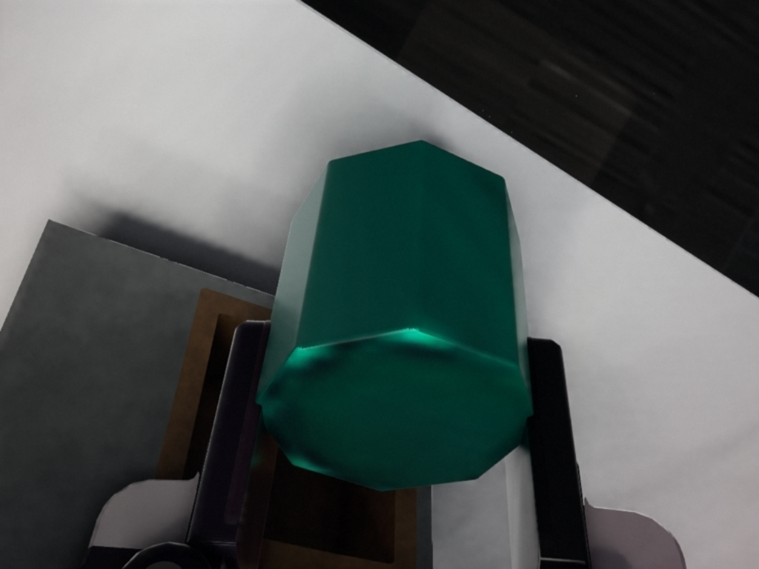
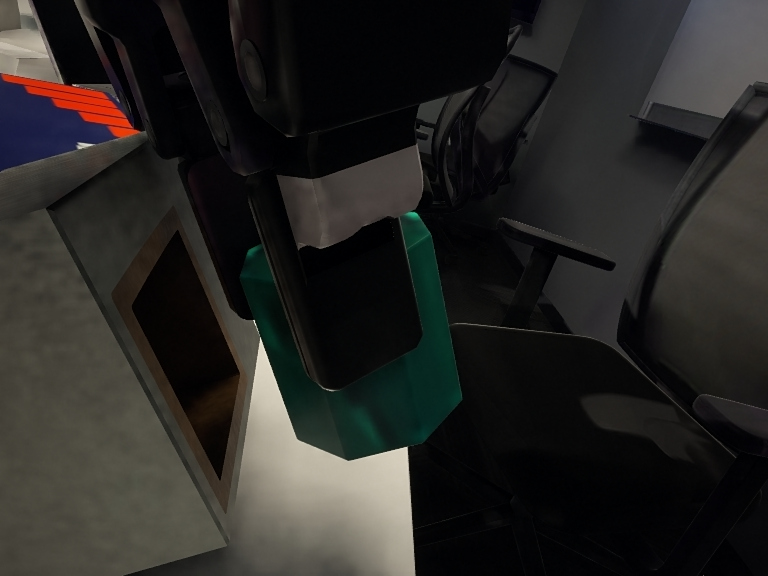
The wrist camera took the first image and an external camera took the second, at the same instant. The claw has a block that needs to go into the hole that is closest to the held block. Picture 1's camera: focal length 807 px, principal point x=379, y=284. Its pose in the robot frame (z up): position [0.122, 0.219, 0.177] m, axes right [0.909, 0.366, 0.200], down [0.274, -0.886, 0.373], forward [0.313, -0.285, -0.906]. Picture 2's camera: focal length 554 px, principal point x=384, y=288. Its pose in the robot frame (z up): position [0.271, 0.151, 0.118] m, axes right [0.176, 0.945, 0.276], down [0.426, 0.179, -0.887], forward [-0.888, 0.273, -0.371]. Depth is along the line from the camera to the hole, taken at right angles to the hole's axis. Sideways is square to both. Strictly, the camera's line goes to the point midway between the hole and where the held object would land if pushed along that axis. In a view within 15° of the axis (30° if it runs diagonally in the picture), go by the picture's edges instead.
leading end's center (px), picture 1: x=348, y=377
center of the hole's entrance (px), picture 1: x=300, y=433
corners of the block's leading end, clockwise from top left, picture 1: x=314, y=275, x=401, y=309, x=389, y=496, x=282, y=462
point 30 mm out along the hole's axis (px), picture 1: x=375, y=349
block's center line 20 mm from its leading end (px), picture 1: x=403, y=312
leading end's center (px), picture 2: x=272, y=345
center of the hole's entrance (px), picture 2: x=197, y=346
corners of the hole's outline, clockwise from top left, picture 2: x=177, y=228, x=240, y=374, x=220, y=482, x=128, y=303
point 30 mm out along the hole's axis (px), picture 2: x=330, y=308
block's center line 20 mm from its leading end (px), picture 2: x=361, y=323
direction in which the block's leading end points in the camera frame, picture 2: [-0.97, 0.25, -0.02]
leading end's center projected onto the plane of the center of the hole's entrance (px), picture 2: x=202, y=365
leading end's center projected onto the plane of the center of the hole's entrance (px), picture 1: x=312, y=418
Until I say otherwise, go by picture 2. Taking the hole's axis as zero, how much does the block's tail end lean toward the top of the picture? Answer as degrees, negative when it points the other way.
-1
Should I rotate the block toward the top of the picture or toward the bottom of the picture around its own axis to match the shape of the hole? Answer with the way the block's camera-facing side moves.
down
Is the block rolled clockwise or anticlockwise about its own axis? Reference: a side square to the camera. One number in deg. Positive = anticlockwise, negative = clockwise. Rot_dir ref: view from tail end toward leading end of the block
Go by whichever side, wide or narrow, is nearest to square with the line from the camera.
26
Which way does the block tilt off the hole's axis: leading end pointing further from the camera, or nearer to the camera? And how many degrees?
0°
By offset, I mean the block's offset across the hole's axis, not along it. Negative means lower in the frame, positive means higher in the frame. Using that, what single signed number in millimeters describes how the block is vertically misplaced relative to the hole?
-4 mm
